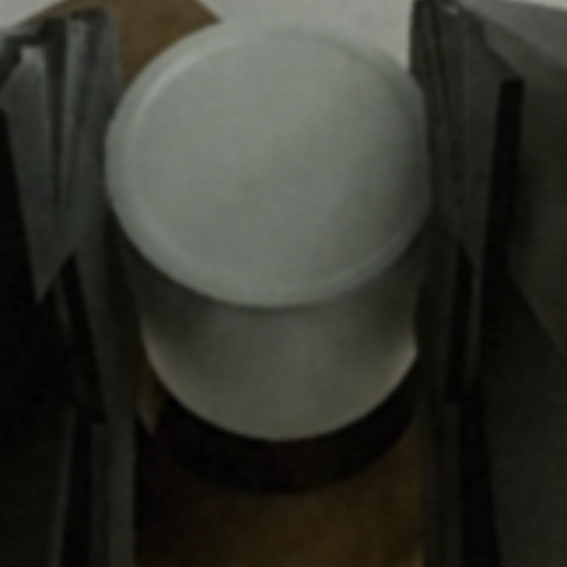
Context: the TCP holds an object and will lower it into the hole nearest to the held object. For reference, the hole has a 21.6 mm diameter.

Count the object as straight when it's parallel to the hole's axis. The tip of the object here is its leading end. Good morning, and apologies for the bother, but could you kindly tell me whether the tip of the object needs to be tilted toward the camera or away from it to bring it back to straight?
Toward

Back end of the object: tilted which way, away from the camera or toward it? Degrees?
Toward the camera, 11°

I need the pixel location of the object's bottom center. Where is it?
(282,302)

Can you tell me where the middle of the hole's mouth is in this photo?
(278,359)

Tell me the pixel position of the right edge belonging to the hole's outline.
(426,348)

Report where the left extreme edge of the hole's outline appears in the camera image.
(131,370)

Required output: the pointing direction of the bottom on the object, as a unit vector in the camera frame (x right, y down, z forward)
[0.01, 0.47, 0.88]

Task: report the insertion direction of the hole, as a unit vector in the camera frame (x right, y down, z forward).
[0.03, 0.64, 0.77]

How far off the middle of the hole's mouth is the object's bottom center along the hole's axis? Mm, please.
6.9 mm

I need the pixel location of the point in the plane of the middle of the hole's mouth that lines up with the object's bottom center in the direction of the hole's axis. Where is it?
(285,356)

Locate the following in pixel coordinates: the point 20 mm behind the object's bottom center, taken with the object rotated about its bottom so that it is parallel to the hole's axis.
(268,103)
